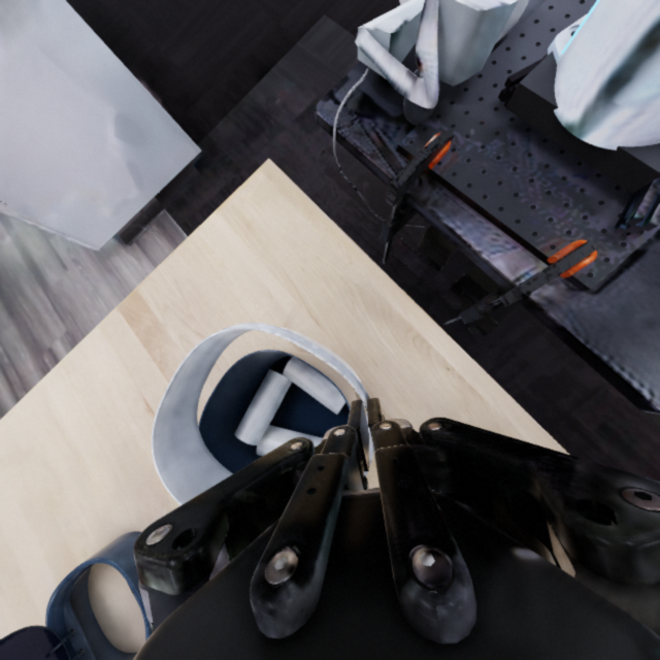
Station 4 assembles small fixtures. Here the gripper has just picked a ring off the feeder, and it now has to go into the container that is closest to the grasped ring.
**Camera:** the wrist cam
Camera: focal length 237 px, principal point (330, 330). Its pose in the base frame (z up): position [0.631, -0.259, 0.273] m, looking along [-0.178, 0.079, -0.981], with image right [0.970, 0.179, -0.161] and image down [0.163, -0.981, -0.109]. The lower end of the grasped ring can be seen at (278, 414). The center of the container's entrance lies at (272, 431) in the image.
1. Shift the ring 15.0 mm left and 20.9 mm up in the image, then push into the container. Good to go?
Not yet. That move goes the wrong way. Swing the ring's tail end 3° left and 10° up in the image, pivoting on its leading end. Move the ring 15.0 mm left and 20.9 mm down in the image. Then push it straight in.

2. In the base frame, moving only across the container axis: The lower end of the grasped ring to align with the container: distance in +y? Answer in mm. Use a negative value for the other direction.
-23.3

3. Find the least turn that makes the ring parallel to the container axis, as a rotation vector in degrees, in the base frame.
[-9, -5, 0]

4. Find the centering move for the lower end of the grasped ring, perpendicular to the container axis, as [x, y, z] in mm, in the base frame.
[-10.9, -23.3, 0.0]

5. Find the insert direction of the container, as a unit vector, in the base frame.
[0.00, 0.00, -1.00]
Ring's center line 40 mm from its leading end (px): (257, 442)
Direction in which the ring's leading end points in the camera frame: [0.11, -0.06, 0.99]
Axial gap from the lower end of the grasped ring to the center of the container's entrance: 24.4 mm
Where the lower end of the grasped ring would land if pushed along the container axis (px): (289, 407)
